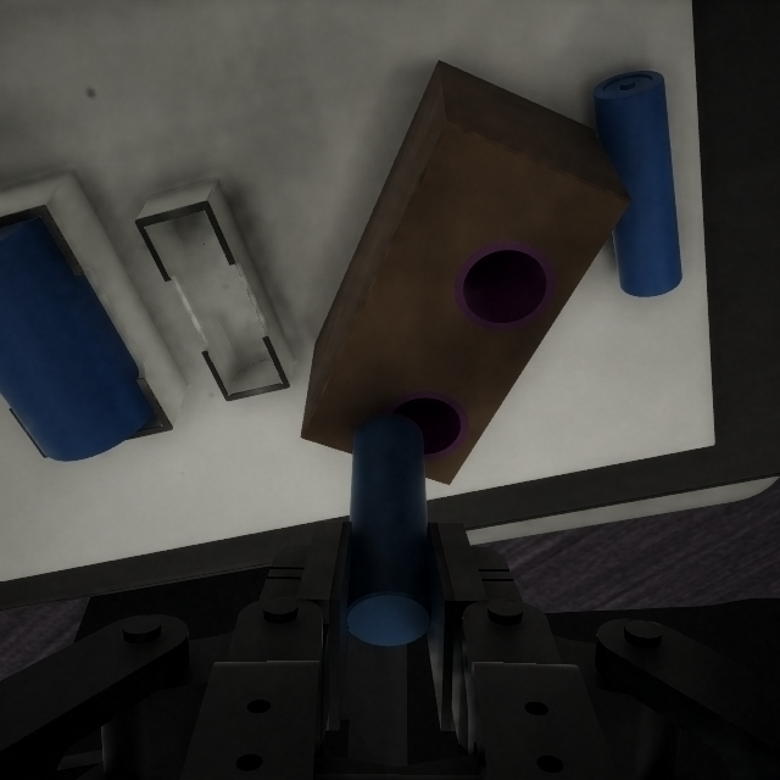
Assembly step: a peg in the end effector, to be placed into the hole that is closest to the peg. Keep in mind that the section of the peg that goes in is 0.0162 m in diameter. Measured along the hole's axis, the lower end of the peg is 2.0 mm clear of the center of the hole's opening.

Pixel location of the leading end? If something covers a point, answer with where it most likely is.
[388, 438]
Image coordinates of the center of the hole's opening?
[424, 426]
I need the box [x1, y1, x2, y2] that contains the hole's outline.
[387, 397, 460, 454]
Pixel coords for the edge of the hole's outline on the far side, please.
[423, 454]
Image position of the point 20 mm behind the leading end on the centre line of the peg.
[388, 501]
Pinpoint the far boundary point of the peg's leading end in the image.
[388, 464]
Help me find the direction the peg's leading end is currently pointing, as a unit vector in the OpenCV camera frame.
[-0.01, -0.61, 0.79]
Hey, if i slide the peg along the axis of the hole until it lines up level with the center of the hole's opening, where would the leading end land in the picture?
[388, 432]
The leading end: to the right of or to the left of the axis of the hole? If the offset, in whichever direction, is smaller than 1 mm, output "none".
Left
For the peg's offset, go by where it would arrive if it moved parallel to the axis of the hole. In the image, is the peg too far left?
Yes
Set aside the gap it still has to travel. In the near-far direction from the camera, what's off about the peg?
It's too far from the camera.
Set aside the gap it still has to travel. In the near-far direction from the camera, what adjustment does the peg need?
Move it nearer the camera.
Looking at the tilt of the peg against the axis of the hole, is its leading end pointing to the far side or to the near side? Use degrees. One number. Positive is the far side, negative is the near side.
-1
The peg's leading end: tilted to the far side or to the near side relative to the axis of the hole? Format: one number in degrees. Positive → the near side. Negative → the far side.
1
